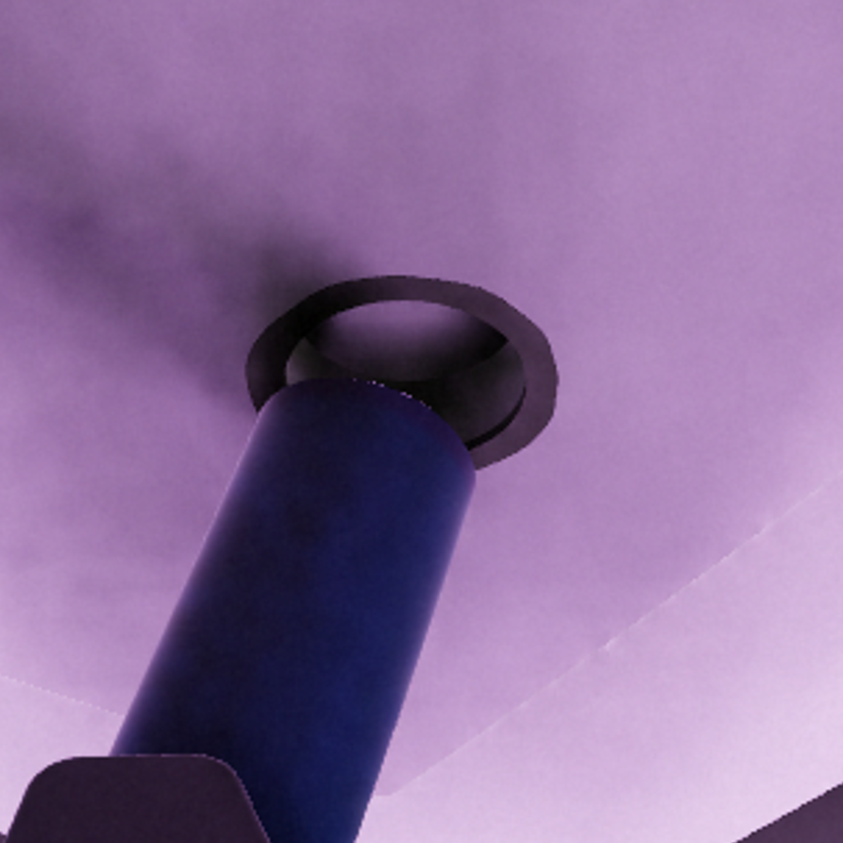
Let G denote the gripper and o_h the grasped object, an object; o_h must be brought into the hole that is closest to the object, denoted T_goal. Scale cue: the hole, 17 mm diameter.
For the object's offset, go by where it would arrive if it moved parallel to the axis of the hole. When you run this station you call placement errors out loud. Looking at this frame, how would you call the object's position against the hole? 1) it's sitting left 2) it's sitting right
1
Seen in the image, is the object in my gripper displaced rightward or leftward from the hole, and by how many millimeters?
Leftward, 3 mm
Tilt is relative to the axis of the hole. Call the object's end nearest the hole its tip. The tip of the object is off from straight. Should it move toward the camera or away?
toward
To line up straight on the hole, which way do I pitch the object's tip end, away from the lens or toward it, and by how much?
Toward the lens, 2°
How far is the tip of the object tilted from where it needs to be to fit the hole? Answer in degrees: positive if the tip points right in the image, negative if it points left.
+15°
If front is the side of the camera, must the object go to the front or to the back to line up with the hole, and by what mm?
To the front, 3 mm.
